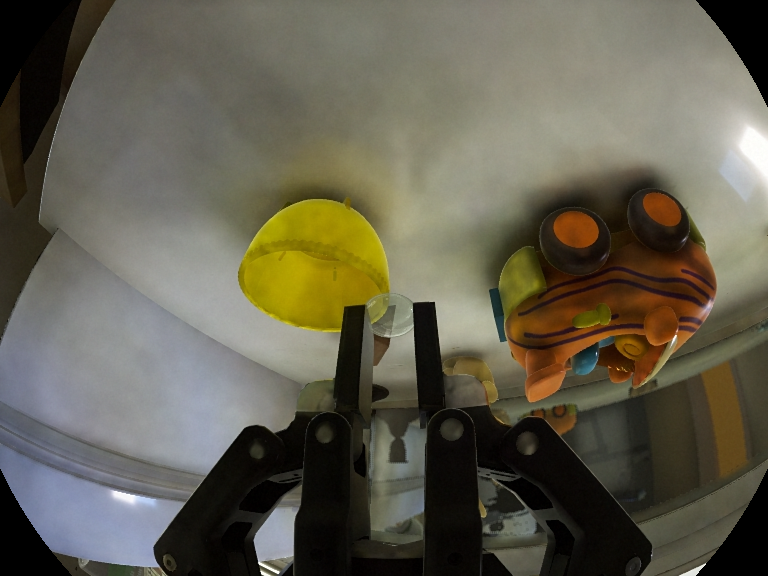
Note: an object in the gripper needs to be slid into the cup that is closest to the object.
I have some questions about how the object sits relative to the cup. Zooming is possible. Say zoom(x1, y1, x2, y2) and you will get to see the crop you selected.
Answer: zoom(200, 80, 650, 530)
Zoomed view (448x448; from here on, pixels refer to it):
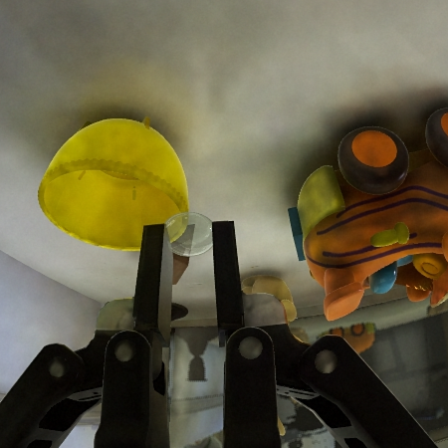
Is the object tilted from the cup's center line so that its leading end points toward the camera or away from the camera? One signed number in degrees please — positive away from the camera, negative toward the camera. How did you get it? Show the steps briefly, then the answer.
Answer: If it were straight, the object would be seen about 60° from end-on
It's seen about 44° from end-on
Its rear end leans 60 - 44 = 16° toward the camera, so its leading end points away from the camera
So: +16
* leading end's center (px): (189, 230)
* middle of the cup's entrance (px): (110, 217)
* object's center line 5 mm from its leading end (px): (189, 240)
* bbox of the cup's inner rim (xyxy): [43, 170, 181, 249]
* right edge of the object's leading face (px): (215, 233)
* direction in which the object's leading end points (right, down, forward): [0.03, -0.64, 0.77]
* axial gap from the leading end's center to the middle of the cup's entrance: 3.7 mm
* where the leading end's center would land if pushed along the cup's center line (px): (189, 221)
